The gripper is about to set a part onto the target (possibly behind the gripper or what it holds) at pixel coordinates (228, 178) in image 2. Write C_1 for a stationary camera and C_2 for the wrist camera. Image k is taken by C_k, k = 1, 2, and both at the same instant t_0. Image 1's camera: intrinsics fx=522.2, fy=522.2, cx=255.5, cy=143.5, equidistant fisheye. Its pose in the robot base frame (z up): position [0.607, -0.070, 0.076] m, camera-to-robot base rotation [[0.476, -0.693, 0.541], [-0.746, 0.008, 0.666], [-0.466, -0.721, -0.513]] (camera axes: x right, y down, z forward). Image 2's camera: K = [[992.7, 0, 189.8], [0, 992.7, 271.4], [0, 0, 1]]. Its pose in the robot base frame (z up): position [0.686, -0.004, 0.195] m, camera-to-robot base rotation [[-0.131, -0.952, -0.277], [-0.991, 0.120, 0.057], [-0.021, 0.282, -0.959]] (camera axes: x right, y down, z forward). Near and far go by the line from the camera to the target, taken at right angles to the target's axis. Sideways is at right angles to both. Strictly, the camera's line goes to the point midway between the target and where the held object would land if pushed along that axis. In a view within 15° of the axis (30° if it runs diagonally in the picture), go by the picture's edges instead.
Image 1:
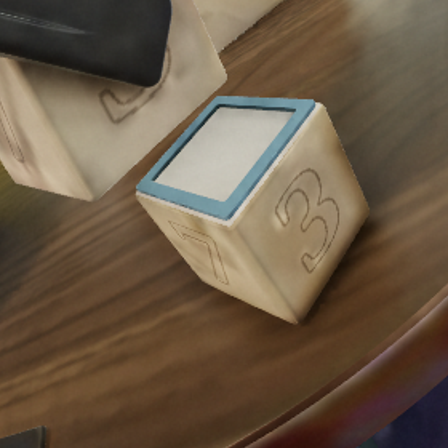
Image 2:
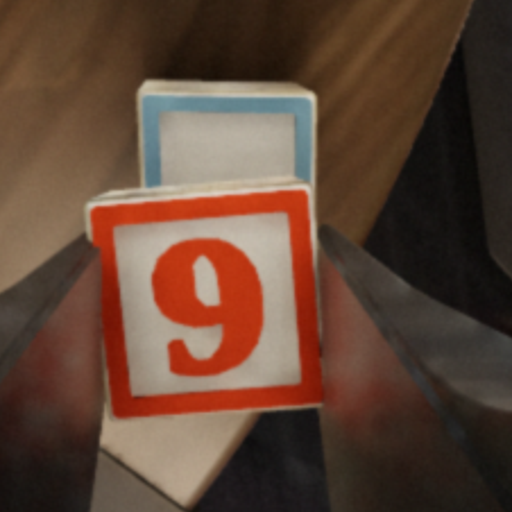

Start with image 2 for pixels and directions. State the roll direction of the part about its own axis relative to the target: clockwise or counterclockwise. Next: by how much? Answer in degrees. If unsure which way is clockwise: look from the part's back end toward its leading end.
5° counterclockwise
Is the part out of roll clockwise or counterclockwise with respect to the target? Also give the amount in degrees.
5° counterclockwise
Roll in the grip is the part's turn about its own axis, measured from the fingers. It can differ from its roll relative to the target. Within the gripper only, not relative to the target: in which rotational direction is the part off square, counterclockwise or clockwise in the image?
Counterclockwise
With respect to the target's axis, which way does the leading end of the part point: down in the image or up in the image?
Down
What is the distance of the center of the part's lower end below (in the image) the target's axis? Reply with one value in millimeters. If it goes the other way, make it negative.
13.1
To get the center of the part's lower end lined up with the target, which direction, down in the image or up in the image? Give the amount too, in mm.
13.1 mm up
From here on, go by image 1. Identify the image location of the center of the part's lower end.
x=115, y=135
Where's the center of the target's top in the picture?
x=220, y=145
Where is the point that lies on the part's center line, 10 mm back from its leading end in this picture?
x=84, y=83
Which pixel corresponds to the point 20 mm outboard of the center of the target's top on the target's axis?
x=159, y=57
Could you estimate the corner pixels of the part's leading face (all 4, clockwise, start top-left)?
x=14, y=186, x=129, y=89, x=232, y=78, x=95, y=205
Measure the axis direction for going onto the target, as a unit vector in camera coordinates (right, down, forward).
[0.47, 0.72, 0.51]
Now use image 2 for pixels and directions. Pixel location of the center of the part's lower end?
x=210, y=277
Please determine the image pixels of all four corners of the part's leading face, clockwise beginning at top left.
x=107, y=191, x=296, y=173, x=310, y=362, x=127, y=377
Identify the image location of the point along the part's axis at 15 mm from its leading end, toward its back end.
x=209, y=295
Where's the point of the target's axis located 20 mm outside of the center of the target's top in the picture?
x=230, y=203
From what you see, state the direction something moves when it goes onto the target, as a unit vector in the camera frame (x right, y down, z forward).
[0.02, -0.28, 0.96]
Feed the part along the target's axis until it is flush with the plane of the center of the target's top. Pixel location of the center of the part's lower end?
x=210, y=253
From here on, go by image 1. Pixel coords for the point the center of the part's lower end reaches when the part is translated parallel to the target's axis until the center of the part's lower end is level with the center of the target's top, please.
x=165, y=196
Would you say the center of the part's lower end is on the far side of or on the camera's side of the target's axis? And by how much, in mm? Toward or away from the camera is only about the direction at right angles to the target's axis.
2.5 mm to the camera's side
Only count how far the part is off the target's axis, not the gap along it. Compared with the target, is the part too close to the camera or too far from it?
Too close
